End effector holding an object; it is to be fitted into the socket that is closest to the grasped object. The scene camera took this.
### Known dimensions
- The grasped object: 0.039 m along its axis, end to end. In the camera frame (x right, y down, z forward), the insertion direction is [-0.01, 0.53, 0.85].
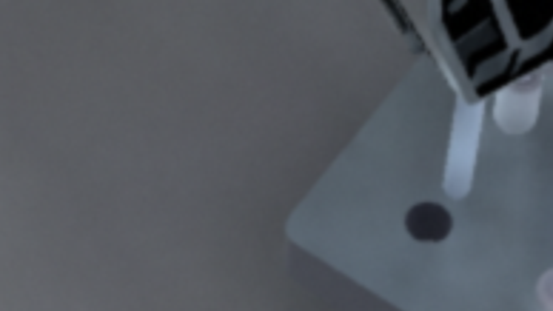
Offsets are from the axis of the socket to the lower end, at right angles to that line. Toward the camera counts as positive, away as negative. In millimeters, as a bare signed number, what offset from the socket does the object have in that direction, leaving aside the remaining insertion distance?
-4
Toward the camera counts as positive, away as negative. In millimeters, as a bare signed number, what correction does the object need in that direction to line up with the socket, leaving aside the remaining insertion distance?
4
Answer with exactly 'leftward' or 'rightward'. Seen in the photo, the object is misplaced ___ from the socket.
rightward
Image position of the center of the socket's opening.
(428, 222)
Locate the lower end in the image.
(456, 189)
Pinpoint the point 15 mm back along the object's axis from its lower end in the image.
(467, 123)
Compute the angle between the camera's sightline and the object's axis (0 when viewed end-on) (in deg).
32°
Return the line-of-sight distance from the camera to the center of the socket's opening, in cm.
42.2 cm
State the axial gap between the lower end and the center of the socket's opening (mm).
2 mm
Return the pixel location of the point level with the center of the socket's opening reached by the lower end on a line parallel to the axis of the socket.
(455, 198)
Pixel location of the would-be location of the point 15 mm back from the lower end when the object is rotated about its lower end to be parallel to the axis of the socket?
(465, 122)
